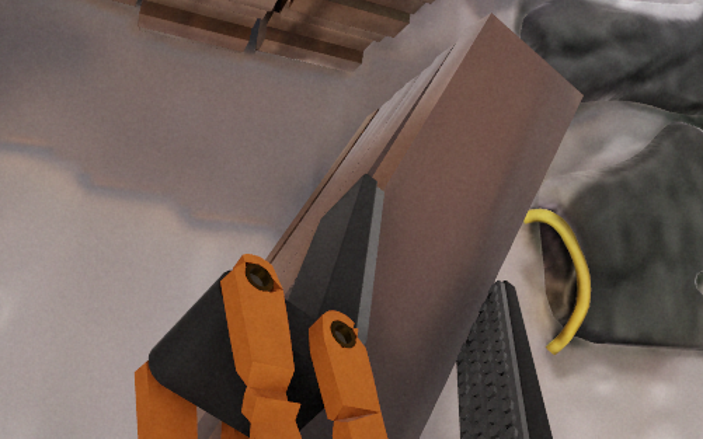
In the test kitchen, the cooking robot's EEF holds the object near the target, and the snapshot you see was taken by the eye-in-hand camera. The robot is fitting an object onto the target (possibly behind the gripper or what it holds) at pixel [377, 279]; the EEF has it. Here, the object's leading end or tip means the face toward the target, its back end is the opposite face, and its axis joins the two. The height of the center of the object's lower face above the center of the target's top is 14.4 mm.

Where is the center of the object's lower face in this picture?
(392, 277)
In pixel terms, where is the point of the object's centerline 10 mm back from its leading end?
(407, 277)
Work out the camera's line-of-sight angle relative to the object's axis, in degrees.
25.6
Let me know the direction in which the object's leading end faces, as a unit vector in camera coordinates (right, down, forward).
[-0.49, 0.23, 0.84]
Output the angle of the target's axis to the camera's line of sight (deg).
19.2
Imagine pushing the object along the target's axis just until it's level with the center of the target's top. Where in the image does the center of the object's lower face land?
(377, 278)
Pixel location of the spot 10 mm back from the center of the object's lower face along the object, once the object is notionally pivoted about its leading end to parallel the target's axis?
(404, 276)
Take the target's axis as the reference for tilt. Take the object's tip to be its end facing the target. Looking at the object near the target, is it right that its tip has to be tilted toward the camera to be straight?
No
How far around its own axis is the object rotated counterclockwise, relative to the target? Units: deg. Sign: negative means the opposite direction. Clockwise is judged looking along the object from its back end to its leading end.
1.2
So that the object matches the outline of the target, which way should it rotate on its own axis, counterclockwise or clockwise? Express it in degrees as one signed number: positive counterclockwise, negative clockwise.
-1.2
